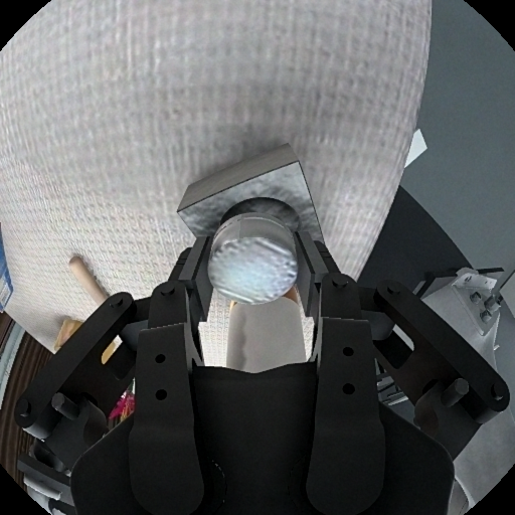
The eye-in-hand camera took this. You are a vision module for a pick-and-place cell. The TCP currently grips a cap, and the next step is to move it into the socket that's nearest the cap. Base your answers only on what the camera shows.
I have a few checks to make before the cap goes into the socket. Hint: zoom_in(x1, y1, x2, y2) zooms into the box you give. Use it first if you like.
zoom_in(180, 130, 350, 300)
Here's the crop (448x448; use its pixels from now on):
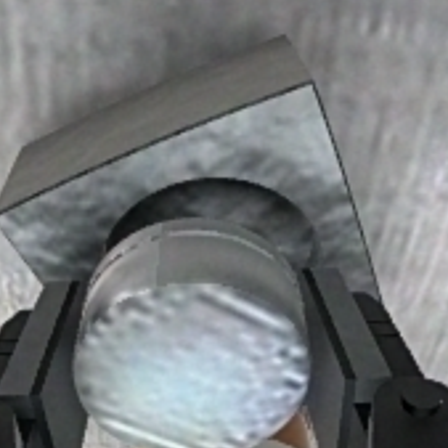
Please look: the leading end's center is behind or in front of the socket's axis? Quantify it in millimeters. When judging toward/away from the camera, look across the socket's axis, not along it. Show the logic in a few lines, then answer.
Leading end at [193, 315], socket at [212, 276]
Gap along the axis ≈ 12.2 mm
Pushed straight in, it lands at [192, 275]
Its miss has a component of 1.7 px toward the viewer
Scale that way ≈ 3.88 px/mm
Offset = 1.7 / 3.88 = 0.4 mm
So: 0.4 mm in front
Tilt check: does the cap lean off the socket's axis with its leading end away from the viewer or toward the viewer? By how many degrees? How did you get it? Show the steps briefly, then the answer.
Leading end at [193, 315]
10 mm back along its center line: [194, 348]
If it were straight, that would be at [195, 353]
The difference has a component of 4.6 px toward the viewer
At about 4.04 px/mm, that's 4.6 / 4.04 = 1.1 mm
Its back end leans asin(1.1 / 10) = 6° that way, so its leading end points away from the viewer
So: 6 deg away
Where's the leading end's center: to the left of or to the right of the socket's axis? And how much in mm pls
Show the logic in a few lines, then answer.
Leading end at [193, 315], socket at [212, 276]
Gap along the axis ≈ 12.2 mm
Pushed straight in, it lands at [192, 275]
Its miss has a component of 20.5 px to the left
Scale that way ≈ 4.93 px/mm
Offset = 20.5 / 4.93 = 4.2 mm
So: 4.2 mm left
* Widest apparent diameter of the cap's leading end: 217 px
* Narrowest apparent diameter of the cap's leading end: 177 px
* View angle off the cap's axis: 35 deg
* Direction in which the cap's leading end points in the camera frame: [-0.03, -0.61, 0.79]
